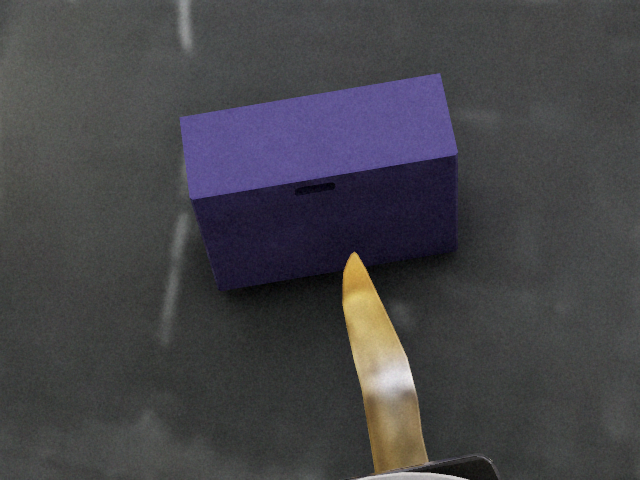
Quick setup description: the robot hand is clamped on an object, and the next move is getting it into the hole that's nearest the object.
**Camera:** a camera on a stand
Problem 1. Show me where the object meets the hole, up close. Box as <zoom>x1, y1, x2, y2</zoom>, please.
<zoom>200, 140, 450, 390</zoom>
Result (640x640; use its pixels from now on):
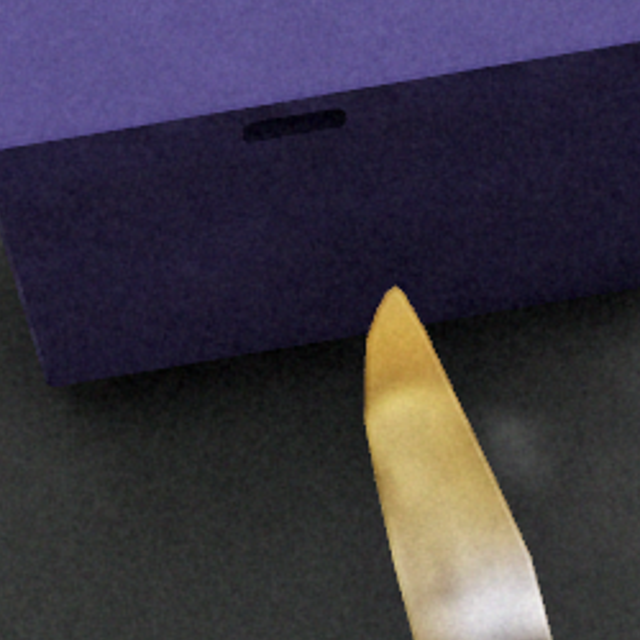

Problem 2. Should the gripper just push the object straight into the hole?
No. Roll the object 2.6° counterclockwise, as seen from its back end. Shift the object 6.1 mm left and 3.4 mm farther from the camera. Then push it straight in.
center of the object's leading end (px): [390, 285]
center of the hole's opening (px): [294, 124]
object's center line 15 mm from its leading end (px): [420, 435]
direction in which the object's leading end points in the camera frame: [-0.17, -0.87, 0.46]
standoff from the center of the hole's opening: 19.9 mm
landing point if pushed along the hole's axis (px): [356, 95]
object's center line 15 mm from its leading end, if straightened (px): [417, 435]
